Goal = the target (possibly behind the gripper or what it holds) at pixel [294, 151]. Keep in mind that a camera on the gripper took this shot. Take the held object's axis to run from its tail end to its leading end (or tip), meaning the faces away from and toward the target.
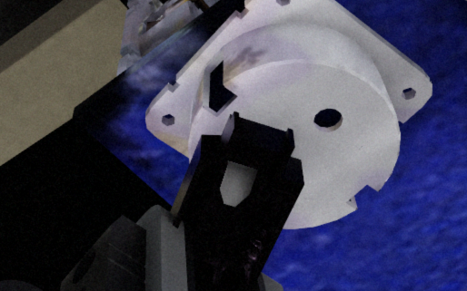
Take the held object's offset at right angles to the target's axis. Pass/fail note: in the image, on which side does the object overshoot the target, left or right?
Left
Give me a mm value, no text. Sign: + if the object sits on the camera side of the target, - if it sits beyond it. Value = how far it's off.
4.4
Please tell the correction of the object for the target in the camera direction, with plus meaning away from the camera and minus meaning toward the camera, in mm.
+4.4 mm
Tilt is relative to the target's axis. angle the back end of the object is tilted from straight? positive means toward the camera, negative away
+4°
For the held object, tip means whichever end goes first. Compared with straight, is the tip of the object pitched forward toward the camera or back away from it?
The tip is pitched back away from the camera.
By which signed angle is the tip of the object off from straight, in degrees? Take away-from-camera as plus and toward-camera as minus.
+4°
